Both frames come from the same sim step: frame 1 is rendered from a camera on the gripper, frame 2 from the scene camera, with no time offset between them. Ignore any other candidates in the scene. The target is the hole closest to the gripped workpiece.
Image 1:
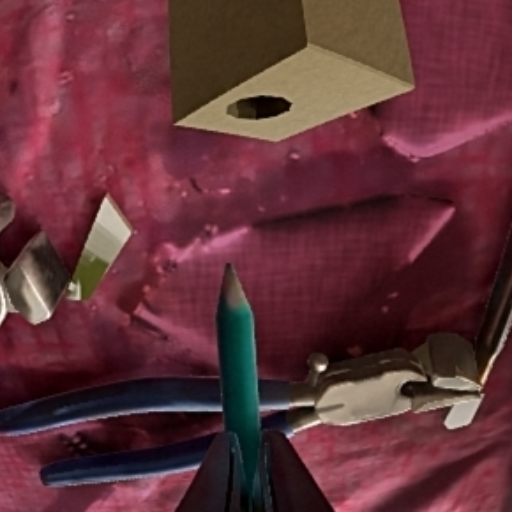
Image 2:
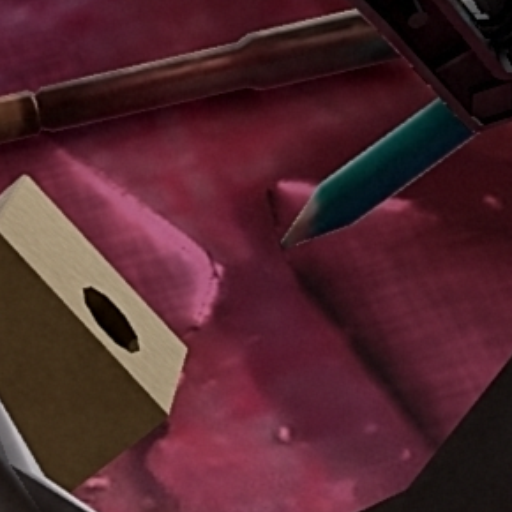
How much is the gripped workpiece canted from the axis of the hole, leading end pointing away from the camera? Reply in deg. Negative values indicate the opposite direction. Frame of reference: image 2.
-2

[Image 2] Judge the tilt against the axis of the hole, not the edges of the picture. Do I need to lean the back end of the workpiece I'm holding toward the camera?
Yes.
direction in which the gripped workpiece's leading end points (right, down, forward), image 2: [-0.72, 0.59, 0.35]
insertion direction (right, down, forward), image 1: [-0.07, -1.00, -0.02]
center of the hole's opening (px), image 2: [111, 319]
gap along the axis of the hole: 28.2 mm
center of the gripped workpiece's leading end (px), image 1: [228, 262]
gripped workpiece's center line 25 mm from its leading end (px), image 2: [428, 139]

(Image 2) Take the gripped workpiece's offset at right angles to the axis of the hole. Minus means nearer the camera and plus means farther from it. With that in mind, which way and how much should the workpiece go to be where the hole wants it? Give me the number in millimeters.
+3.5 mm

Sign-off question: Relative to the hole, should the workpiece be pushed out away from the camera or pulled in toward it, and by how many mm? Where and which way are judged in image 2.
Out away from the camera, 3.5 mm
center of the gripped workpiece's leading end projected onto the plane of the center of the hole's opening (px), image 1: [218, 114]
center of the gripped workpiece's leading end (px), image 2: [283, 245]
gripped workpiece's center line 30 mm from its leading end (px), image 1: [240, 426]
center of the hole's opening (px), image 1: [259, 108]

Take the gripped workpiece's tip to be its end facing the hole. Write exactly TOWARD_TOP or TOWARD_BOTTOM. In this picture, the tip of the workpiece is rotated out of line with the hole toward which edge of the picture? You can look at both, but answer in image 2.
TOWARD_TOP

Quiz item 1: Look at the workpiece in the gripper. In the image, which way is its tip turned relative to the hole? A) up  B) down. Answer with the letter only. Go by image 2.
A
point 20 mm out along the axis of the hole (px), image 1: [267, 213]
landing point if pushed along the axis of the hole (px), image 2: [135, 361]
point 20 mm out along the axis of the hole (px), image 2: [213, 237]

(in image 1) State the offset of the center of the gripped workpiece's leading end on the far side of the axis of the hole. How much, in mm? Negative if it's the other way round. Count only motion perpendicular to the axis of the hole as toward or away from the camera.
1.8

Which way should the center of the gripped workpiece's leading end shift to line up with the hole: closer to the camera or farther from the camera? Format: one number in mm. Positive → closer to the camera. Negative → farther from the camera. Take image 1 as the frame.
1.8

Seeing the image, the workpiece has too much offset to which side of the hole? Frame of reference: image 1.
The left

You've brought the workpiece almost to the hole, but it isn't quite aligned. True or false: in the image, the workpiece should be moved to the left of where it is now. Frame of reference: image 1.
False
